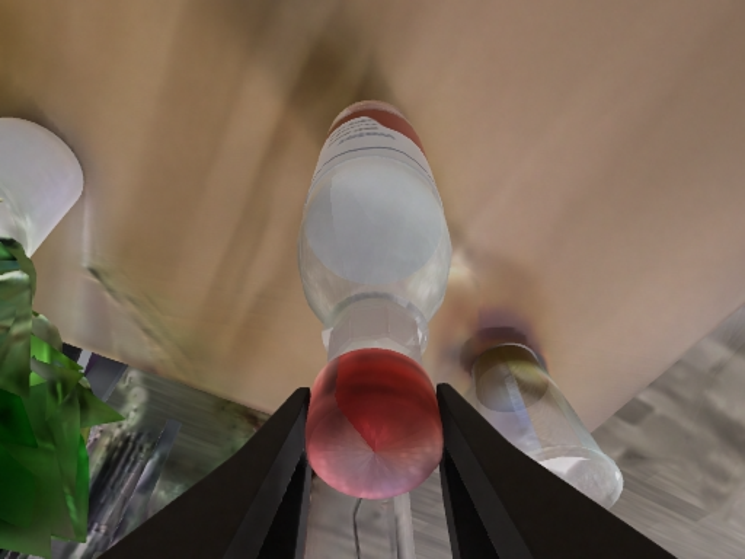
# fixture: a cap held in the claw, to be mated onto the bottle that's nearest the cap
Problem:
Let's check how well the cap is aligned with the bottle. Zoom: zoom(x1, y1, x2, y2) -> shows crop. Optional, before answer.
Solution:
zoom(250, 270, 480, 500)
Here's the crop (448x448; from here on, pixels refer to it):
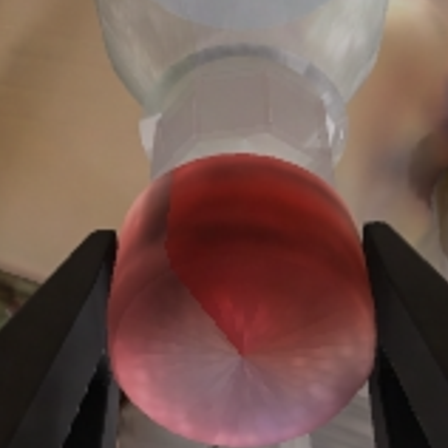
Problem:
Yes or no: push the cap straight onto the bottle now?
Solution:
No. Swing the cap's tail end 7° further from the camera, pivoting on its leading end. Shift the cap 1.6 mm nearer to the camera. Then slide it straight on.
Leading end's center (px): [240, 257]
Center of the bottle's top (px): [244, 199]
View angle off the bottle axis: 44°
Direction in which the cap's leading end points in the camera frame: [-0.02, -0.42, 0.91]
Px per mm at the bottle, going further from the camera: 5.3
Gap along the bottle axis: 9.1 mm
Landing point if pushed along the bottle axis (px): [239, 207]
